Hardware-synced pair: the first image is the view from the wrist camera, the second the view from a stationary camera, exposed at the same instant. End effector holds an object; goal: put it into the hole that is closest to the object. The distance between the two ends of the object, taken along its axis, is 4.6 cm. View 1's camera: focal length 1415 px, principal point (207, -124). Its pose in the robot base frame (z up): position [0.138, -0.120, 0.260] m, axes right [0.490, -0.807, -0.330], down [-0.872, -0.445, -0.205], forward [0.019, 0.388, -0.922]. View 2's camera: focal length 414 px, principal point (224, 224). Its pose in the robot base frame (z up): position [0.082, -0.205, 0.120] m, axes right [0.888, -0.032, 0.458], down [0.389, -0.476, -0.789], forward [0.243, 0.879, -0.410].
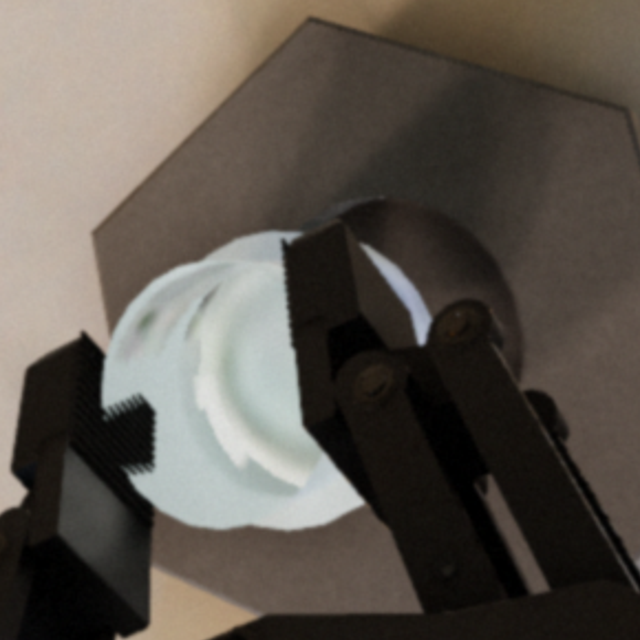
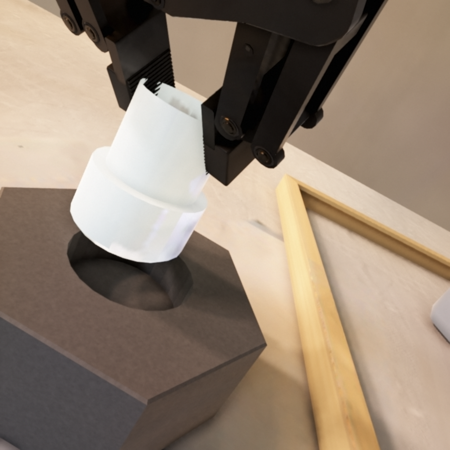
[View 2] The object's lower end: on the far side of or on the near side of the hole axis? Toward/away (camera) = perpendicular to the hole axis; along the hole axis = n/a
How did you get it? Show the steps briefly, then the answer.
View 2: leading end at (127, 229), hole at (134, 264)
View 1: leading end at (321, 366), hole at (382, 342)
Let g be the gap along the axis, d the offset away from view 2's camera, and s the offset to the right in view 2
s ≈ -6.8 mm
In view 2 it looks 9.1 mm out along the axis: 0.82 g + 0.57 d + 0.02 s = 9.1
In view 1 it looks -0.5 mm across the axis (down is positive): -0.87 d - 0.5 s = -0.5
Solving: g = 8.1 mm, d = 4.5 mm
Answer: Far side

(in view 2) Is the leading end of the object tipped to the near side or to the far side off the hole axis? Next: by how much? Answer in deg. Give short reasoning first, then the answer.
Leading end at (127, 229)
30 mm back along its center line: (165, 150)
If it were straight, that would be at (163, 151)
The difference has a component of 1.2 px to the far side
At about 1.1 px/mm, that's 1.2 / 1.1 = 1.1 mm
Its tail end leans asin(1.1 / 30) = 2° that way, so its leading end points to the near side
Answer: Near side, 2°
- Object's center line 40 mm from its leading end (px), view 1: (229, 393)
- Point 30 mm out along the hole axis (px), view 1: (333, 364)
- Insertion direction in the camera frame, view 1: [0.33, 0.20, 0.92]
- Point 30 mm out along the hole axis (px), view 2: (170, 189)
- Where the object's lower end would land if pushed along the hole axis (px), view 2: (118, 248)
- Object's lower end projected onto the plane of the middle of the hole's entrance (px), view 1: (334, 360)
